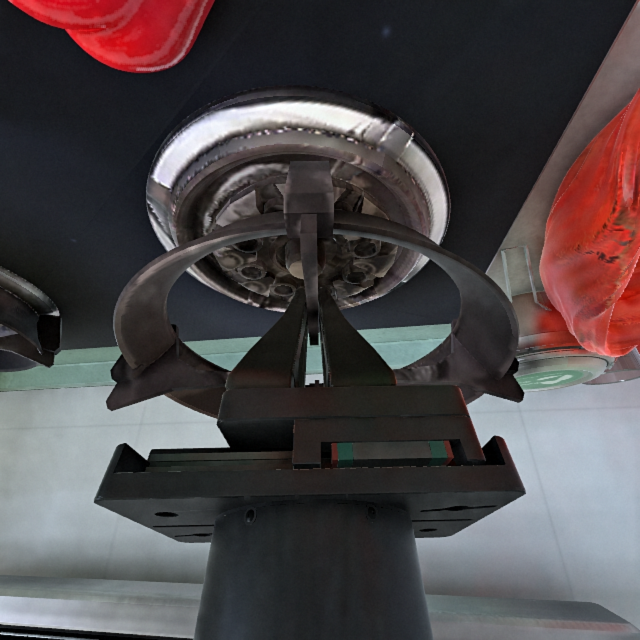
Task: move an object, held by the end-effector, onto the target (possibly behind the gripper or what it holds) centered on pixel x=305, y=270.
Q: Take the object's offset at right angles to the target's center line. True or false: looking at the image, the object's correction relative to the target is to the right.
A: False

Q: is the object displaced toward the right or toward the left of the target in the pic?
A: toward the right

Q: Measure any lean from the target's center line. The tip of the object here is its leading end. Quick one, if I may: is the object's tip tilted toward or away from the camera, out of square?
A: Away

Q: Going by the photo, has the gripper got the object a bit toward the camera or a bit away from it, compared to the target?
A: A bit away from the camera, 2.5 mm.

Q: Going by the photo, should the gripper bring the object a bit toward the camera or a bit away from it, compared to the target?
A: A bit toward the camera, 2.5 mm.
